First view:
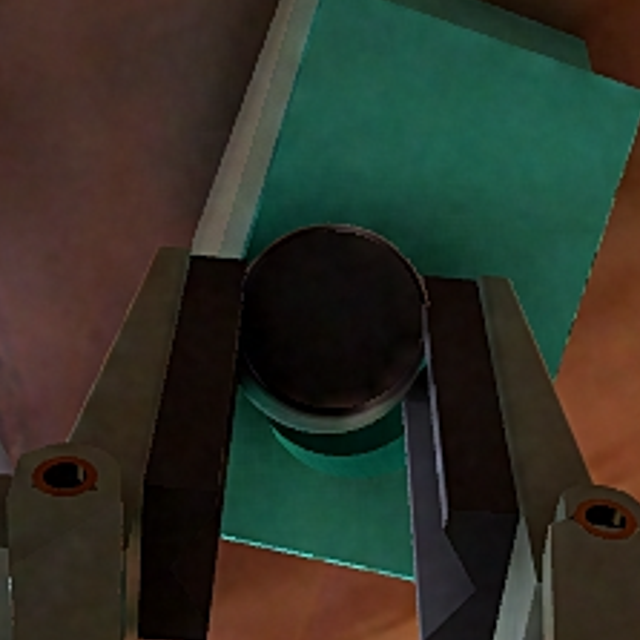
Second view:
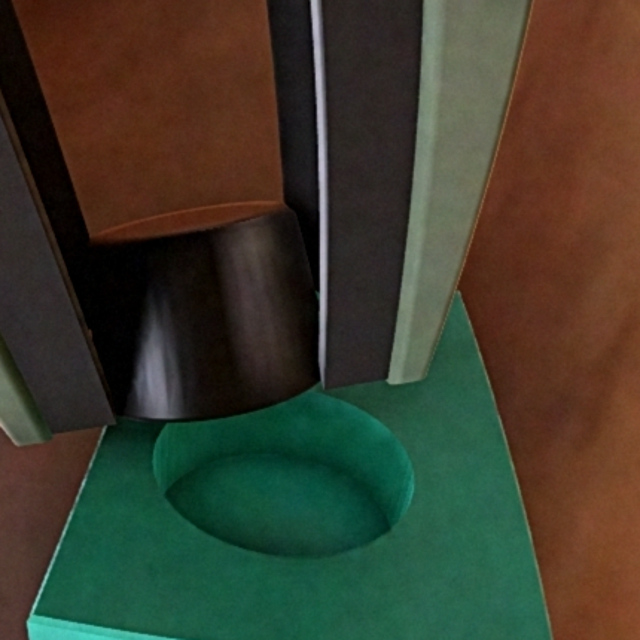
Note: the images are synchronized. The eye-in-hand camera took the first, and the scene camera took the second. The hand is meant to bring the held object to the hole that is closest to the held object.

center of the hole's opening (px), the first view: x=364, y=375
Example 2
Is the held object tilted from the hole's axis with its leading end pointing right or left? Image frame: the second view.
right
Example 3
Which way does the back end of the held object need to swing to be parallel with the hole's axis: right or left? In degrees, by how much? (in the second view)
13 degrees right
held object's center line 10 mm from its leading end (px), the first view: x=329, y=325
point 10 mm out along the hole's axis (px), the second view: x=294, y=392
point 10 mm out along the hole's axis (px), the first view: x=381, y=391
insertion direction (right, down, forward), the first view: [-0.23, -0.16, 0.96]
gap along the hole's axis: 7.1 mm
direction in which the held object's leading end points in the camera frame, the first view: [-0.07, 0.13, 0.99]
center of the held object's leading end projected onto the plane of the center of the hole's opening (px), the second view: x=211, y=424
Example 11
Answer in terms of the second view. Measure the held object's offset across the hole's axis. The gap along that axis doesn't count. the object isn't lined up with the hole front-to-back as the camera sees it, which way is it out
back, away from the camera
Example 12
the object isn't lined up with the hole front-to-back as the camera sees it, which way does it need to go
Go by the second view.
forward, toward the camera
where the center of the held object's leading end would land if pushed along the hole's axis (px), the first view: x=315, y=323
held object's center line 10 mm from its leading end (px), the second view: x=201, y=298
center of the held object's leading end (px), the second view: x=214, y=377
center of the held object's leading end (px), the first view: x=325, y=332
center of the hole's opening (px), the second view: x=284, y=461
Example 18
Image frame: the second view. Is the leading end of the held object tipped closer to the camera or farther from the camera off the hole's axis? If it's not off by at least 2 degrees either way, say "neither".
closer
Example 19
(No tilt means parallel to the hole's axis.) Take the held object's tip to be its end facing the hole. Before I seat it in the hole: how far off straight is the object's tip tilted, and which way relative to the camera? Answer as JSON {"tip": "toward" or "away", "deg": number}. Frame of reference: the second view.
{"tip": "toward", "deg": 14}
